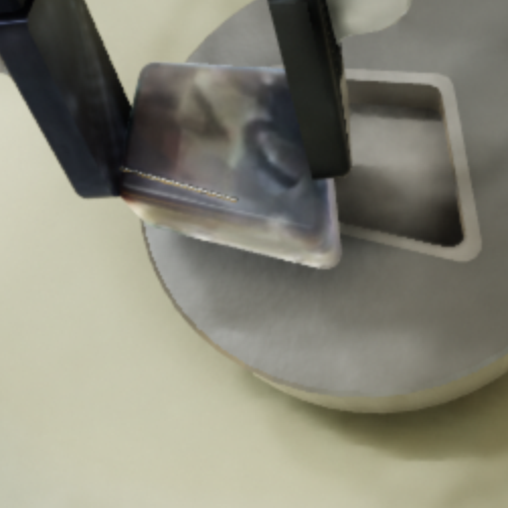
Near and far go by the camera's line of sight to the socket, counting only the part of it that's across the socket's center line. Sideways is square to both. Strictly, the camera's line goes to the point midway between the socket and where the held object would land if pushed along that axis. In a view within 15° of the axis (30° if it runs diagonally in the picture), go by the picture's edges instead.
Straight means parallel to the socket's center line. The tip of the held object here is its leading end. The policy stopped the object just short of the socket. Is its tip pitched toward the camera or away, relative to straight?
Its tip is pitched toward the camera.
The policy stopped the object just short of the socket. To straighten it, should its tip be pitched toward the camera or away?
Its tip should be pitched away from the camera.
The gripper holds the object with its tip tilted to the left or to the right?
The tip is tilted to the left.
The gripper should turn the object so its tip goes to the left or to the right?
So the tip goes to the right.
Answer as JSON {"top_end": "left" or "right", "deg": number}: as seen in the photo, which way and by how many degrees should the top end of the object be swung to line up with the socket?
{"top_end": "left", "deg": 2}
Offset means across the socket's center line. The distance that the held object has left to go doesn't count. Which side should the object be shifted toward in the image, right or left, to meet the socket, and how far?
Right, 23.1 mm
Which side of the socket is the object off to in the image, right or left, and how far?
Left, 23.1 mm
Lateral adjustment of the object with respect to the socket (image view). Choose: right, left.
Right
